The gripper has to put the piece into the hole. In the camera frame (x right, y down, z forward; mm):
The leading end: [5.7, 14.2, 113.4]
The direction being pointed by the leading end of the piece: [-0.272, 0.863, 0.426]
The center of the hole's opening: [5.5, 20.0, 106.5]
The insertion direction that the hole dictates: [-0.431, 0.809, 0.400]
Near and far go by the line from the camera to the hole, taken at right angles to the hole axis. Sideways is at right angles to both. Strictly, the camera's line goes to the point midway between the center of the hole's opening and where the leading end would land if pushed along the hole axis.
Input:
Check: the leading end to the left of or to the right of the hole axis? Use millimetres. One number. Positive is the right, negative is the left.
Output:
-3.7

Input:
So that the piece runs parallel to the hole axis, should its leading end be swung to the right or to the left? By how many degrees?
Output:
9 degrees left

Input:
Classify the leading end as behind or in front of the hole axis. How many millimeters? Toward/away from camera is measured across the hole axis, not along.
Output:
8.0 mm behind
